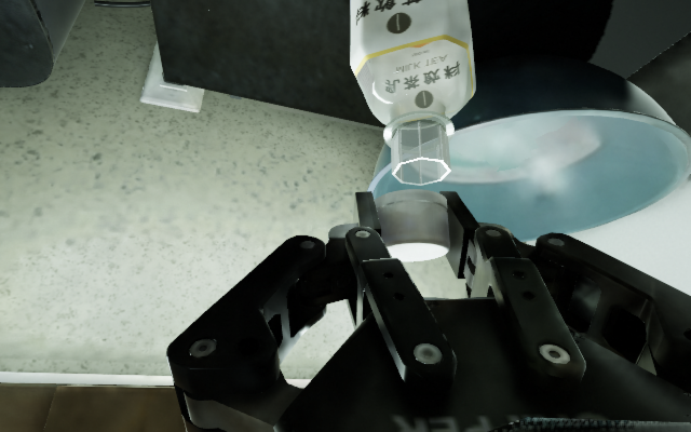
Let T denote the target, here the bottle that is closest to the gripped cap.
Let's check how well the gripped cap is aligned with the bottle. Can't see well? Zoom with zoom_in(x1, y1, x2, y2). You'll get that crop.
zoom_in(320, 70, 530, 280)
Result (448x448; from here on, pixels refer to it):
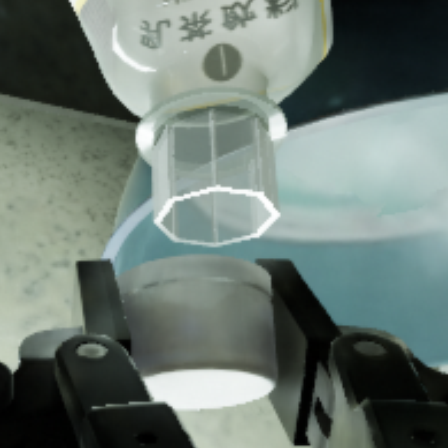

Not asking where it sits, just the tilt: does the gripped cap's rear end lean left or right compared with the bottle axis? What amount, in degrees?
1° right

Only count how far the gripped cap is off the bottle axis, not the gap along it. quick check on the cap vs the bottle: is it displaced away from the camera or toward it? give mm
toward the camera, 7.4 mm

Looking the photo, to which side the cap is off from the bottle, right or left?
Left

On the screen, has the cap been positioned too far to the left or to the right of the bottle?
It has been positioned too far to the left.

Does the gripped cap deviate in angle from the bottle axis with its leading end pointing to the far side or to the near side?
near side

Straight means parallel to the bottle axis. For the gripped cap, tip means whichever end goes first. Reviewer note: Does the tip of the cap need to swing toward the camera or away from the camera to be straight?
The tip needs to swing 4° away from the camera.
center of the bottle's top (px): (215, 219)
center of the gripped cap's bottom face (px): (188, 284)
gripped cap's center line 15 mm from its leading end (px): (193, 357)
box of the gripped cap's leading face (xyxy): [109, 254, 270, 310]
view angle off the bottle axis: 61°
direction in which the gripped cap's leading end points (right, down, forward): [-0.01, -0.95, 0.32]
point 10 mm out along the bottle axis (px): (218, 260)
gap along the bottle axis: 18.5 mm
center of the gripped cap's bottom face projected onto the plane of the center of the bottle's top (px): (185, 203)
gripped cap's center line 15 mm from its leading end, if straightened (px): (191, 355)
